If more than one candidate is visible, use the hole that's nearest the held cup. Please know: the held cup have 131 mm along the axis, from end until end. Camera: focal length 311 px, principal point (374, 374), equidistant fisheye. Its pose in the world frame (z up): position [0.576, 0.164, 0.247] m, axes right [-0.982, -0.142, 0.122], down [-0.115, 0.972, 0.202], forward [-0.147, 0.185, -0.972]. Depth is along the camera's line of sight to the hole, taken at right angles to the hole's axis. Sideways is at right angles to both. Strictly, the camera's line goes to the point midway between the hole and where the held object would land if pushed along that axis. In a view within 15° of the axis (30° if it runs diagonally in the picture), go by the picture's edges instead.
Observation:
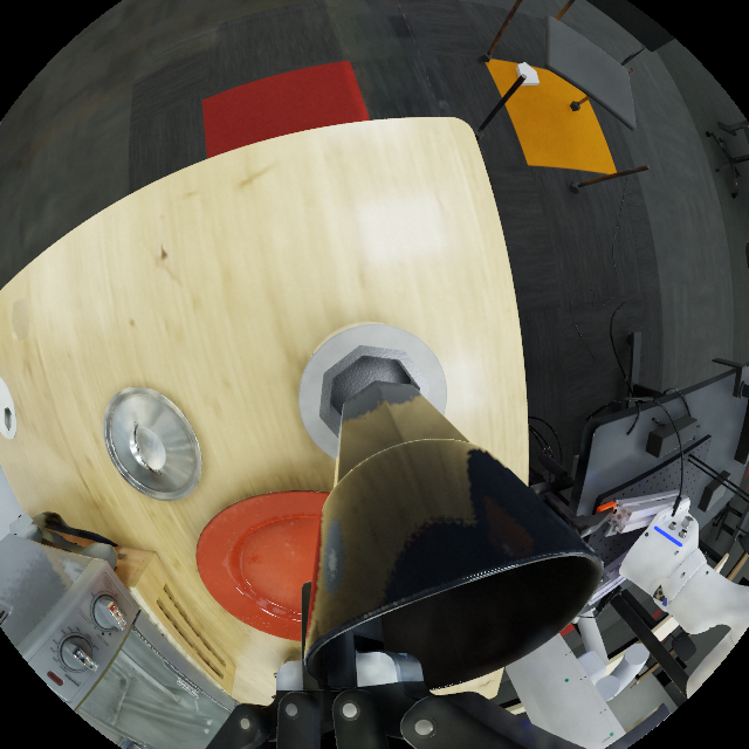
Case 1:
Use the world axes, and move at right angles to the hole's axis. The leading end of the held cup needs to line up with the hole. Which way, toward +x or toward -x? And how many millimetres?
+x, 1.6 mm
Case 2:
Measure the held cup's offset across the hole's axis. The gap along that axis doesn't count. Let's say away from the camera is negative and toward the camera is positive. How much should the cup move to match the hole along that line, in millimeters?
+2.8 mm
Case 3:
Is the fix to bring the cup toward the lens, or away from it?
Toward the lens, 2.8 mm.
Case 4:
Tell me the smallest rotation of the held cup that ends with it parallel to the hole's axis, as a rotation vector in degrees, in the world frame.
[6, 1, 0]
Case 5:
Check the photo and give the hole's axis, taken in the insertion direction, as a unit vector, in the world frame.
[0.00, 0.00, -1.00]
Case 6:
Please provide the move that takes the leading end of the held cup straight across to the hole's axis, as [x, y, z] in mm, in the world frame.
[1.6, -2.3, 0.0]
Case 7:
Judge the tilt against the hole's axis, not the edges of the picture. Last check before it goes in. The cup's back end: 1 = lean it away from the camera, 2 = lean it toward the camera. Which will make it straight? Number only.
2
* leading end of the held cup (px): (385, 424)
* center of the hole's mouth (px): (374, 401)
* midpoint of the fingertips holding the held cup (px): (340, 586)
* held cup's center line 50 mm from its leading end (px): (403, 475)
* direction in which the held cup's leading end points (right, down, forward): [-0.12, -0.30, 0.95]
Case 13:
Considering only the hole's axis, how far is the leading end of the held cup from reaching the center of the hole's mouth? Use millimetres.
Hard to tell from this far: probably 32 to 54 mm. A closer look would help.
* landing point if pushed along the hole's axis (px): (376, 404)
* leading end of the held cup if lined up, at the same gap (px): (383, 420)
